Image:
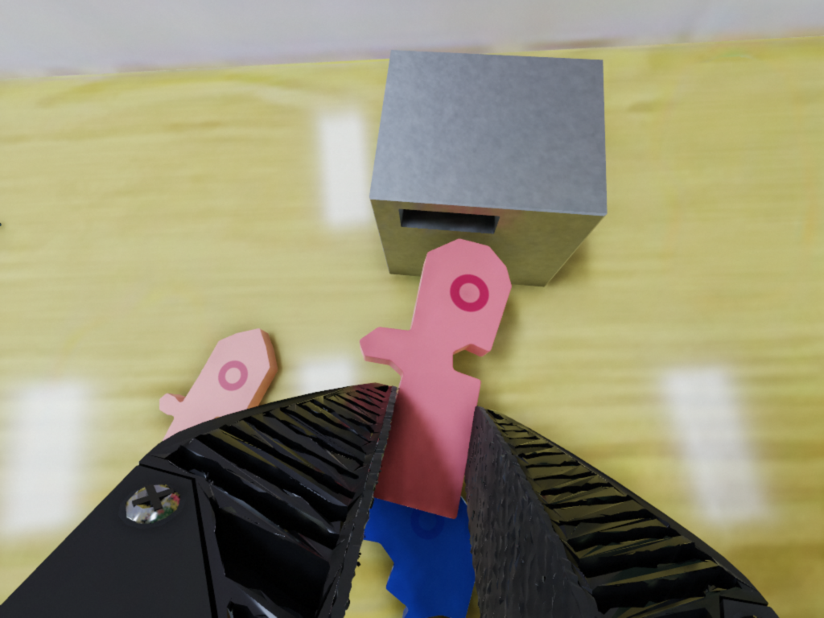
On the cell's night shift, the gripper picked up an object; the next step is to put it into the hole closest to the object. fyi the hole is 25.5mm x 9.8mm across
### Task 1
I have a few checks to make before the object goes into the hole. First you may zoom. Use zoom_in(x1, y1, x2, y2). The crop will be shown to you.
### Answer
zoom_in(230, 100, 670, 540)
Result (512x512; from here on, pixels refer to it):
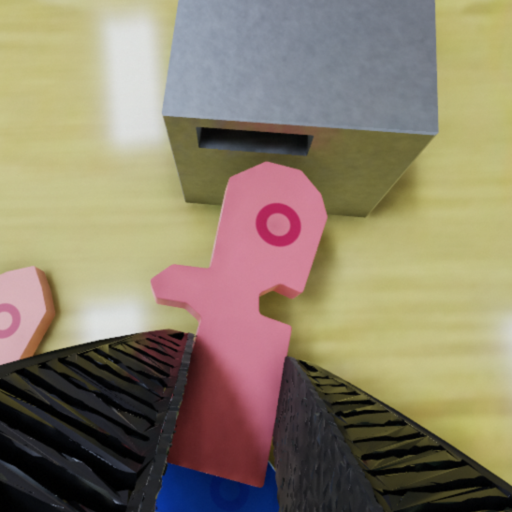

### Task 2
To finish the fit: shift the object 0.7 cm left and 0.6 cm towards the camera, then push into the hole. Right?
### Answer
Not yet. Tilt the object's back end 9 degrees right and 4 degrees away from the camera, pivoting on its leading end. Roll it 8 degrees counterclockwise, as seen from its back end. Then make that move, and push it straight in.

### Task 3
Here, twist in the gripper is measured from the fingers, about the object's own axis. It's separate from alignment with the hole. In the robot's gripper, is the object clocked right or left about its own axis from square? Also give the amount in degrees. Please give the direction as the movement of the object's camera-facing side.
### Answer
0 degrees

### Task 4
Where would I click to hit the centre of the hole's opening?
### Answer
(253, 141)

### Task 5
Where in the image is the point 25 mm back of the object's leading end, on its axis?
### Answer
(256, 272)

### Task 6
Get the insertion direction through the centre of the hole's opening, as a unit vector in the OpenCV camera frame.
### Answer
[0.10, -0.96, 0.27]

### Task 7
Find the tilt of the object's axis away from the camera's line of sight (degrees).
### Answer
62

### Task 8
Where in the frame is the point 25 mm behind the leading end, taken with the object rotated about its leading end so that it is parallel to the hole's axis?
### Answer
(274, 276)

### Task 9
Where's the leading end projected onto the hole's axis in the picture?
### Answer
(251, 159)

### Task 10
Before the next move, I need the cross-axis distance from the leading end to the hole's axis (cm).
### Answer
0.9
